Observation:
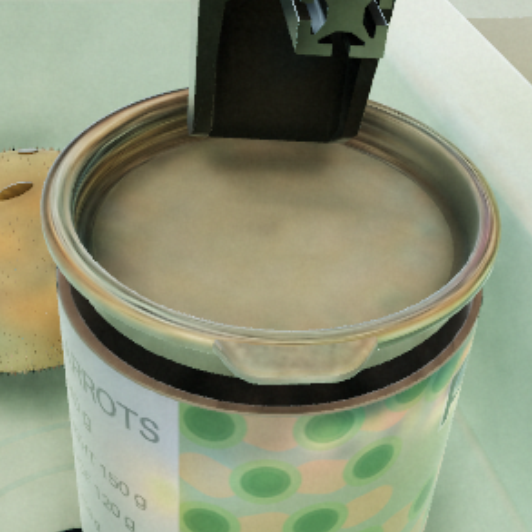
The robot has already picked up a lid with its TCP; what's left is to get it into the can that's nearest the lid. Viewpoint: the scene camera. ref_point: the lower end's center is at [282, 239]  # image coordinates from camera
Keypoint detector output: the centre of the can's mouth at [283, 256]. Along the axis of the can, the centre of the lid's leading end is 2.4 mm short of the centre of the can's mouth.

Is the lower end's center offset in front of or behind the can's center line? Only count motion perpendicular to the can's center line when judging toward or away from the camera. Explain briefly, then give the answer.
Lower end at [282, 239], can at [283, 256]
Gap along the axis ≈ 2.4 mm
Pushed straight in, it lands at [281, 251]
Its miss has a component of 5.2 px away from the viewer
Scale that way ≈ 4.15 px/mm
Offset = 5.2 / 4.15 = 1.3 mm
Answer: Behind

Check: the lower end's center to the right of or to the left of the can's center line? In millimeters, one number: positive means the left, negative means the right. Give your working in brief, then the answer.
Lower end at [282, 239], can at [283, 256]
Gap along the axis ≈ 2.4 mm
Pushed straight in, it lands at [281, 251]
Its miss has a component of 2.2 px to the left
Scale that way ≈ 6.67 px/mm
Offset = 2.2 / 6.67 = 0.3 mm
Answer: 0.3
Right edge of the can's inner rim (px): [473, 270]
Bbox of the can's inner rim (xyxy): [70, 149, 473, 403]
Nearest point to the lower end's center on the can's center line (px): [284, 244]
